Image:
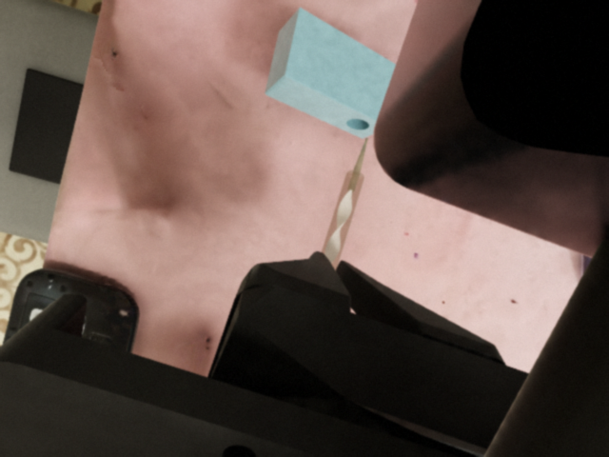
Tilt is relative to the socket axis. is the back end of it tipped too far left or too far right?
left
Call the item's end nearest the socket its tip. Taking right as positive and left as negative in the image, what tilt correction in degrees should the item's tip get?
-7°
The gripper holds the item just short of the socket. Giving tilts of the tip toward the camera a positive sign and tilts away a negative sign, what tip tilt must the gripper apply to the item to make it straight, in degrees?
+4°
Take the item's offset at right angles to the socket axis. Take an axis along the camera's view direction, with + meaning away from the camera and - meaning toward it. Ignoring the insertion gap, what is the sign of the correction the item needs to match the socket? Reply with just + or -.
-
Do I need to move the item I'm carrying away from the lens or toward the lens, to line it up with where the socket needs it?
I need to move it toward the lens.
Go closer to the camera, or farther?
Closer.
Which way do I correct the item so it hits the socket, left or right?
left
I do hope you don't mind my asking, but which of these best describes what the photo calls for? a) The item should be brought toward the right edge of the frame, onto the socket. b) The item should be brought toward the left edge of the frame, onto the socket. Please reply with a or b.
b
